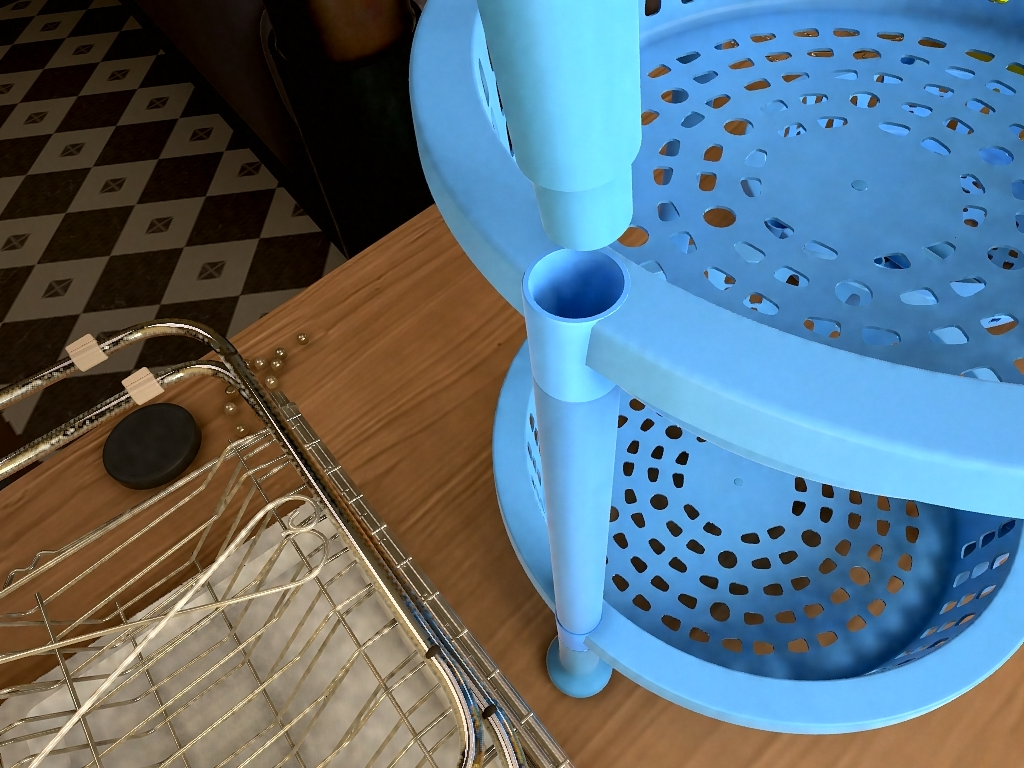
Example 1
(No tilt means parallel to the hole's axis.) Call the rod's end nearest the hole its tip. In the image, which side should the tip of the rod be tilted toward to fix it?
Left
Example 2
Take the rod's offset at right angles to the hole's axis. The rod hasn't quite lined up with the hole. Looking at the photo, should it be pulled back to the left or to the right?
It should be pulled back to the left.
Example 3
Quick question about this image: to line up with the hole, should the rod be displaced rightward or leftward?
It should be displaced leftward.
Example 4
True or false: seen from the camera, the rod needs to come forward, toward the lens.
True
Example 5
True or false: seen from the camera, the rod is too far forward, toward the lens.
False
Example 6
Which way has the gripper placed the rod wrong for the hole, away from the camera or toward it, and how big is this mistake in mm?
Away from the camera, 1.7 mm.
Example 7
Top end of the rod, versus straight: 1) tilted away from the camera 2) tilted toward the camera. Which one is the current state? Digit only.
2
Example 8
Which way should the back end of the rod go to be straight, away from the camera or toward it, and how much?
Away from the camera, 8 degrees.
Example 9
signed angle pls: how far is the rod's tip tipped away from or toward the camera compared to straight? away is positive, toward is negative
+8°
